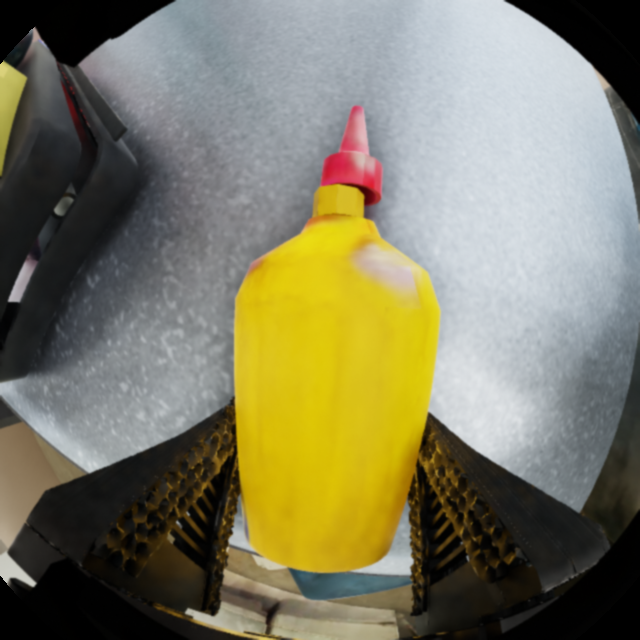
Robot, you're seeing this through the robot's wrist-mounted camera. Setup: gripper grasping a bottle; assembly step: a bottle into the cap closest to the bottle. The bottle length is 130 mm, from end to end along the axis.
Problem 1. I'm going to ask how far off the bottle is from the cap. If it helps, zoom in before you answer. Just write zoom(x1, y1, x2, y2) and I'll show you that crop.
zoom(220, 110, 480, 370)
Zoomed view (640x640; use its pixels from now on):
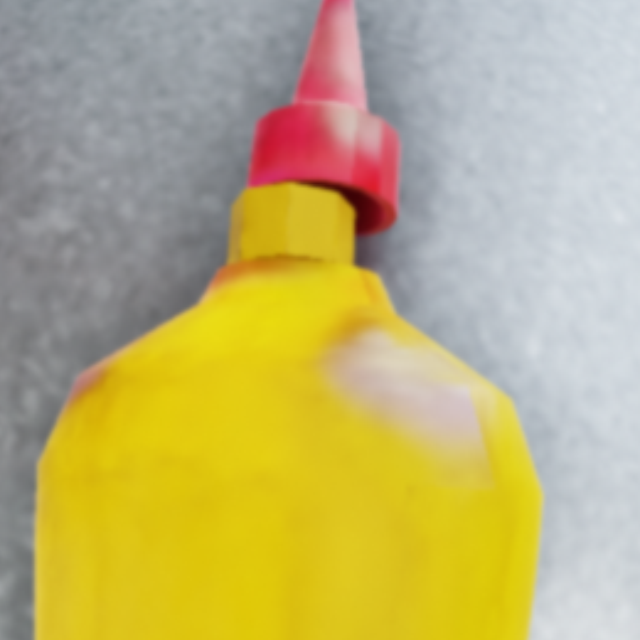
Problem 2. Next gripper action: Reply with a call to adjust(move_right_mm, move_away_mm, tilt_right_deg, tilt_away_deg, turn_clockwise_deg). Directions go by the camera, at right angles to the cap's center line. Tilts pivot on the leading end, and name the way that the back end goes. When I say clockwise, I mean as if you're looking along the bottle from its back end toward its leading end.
adjust(3.5, 2.9, -3, -2, 0)
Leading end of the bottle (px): (293, 207)
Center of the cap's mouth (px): (320, 209)
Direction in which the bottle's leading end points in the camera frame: [0.07, -1.00, -0.05]
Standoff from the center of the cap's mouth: 1.4 mm
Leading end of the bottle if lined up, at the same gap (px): (319, 219)
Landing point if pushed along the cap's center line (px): (294, 197)
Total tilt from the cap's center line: 4 degrees
